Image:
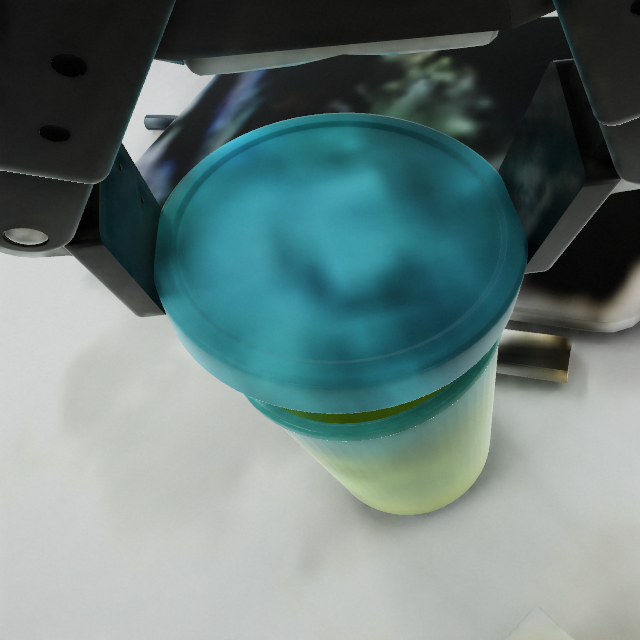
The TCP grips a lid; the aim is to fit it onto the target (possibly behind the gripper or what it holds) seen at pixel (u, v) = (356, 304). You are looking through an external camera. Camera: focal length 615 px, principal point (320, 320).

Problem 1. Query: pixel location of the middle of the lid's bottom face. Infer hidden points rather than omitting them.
(337, 257)

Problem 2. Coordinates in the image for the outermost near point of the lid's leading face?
(393, 408)

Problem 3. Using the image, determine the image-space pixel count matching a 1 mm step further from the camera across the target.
3.3

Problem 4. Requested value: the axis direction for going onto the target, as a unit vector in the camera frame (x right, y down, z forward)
[0.27, 0.57, 0.78]

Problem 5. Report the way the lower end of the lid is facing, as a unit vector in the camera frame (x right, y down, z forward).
[0.06, 0.59, 0.80]

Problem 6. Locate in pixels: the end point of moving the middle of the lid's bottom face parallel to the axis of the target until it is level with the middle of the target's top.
(359, 313)

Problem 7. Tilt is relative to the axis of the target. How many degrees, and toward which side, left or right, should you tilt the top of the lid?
12 degrees, left

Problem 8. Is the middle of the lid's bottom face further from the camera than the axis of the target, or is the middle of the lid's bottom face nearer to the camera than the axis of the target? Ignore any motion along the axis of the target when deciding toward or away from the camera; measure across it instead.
nearer

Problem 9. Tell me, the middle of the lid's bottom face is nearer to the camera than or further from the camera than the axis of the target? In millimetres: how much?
2.8 mm nearer
